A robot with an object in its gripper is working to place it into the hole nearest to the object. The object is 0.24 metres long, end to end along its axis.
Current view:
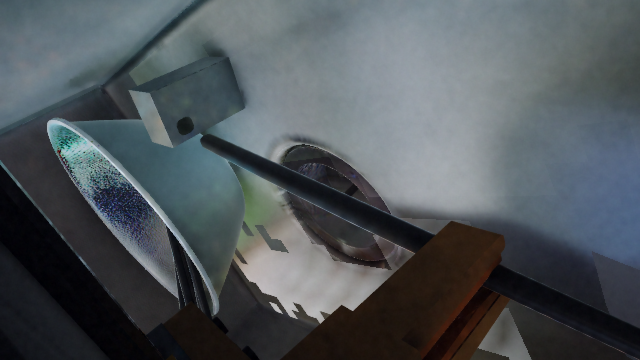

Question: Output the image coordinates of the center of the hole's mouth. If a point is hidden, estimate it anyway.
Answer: (185, 125)
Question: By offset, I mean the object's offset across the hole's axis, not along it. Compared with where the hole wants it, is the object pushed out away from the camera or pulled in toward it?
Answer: Pulled in
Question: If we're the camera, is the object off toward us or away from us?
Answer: toward us
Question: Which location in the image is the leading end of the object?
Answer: (206, 140)
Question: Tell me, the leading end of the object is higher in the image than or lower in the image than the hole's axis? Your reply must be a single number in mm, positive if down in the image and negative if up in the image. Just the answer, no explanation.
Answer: 6
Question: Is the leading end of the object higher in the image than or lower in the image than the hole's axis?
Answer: Lower
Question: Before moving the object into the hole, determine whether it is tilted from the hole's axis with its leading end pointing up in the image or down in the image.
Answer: Up
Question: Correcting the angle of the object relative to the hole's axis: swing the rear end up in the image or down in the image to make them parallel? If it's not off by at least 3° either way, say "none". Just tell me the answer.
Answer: Up
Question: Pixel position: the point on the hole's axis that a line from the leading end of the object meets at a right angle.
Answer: (211, 131)
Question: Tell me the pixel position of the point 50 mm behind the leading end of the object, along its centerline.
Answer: (243, 157)
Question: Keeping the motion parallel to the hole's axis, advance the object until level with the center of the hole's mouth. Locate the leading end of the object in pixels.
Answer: (181, 134)
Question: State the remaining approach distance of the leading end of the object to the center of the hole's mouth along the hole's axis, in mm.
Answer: 28 mm
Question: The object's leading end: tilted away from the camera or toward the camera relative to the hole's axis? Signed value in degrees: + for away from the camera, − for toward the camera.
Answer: 12
